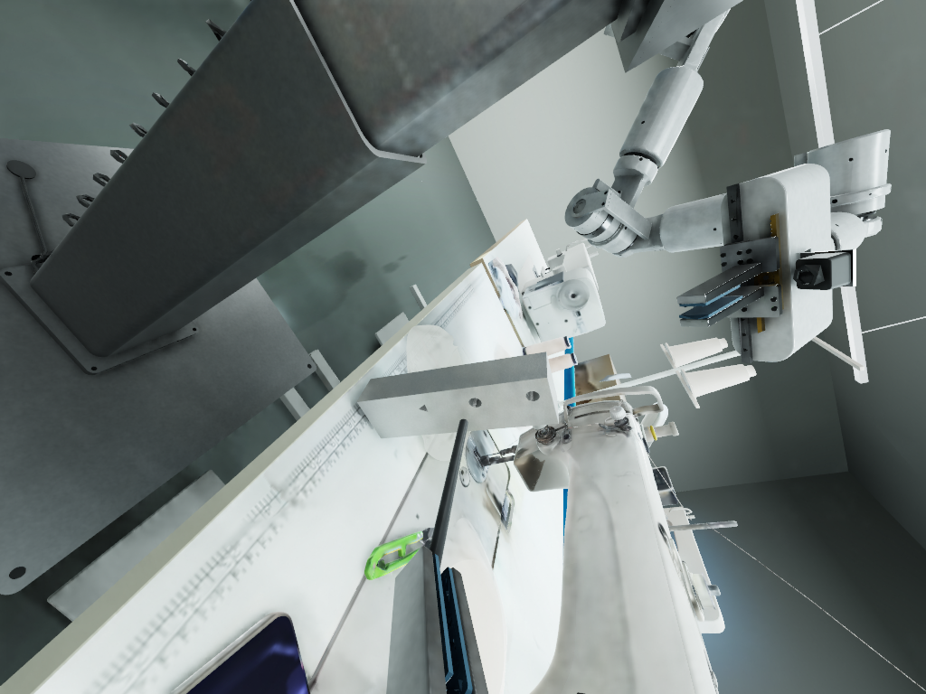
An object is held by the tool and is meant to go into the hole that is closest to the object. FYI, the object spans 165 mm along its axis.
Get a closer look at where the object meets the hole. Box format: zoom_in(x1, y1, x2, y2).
zoom_in(420, 350, 520, 450)
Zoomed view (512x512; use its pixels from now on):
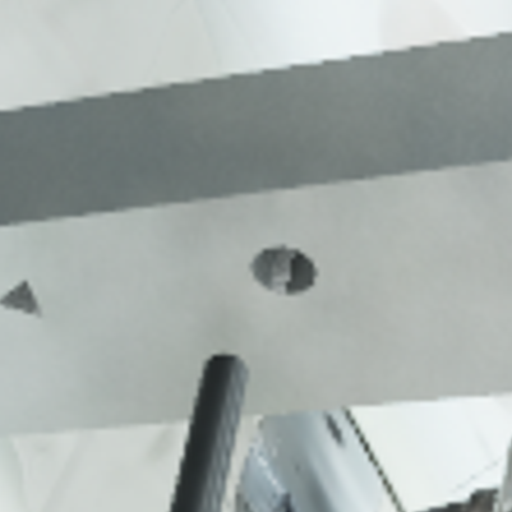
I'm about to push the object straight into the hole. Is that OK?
Not yet. Tilt the object's back end 13° farther from the camera, pivoting on its leading end. Move the object 5.4 mm right and 1.6 mm closer to the camera. Then guide it straight in.
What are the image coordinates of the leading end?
[225, 372]
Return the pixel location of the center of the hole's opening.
[283, 270]
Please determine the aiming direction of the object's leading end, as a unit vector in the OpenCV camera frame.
[0.13, -0.38, 0.92]
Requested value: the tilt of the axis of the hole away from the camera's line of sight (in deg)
46°
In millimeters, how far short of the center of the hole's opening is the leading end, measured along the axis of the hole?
22.3 mm
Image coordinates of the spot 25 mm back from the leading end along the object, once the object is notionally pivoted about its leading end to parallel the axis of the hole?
[194, 505]
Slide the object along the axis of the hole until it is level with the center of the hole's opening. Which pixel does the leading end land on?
[249, 269]
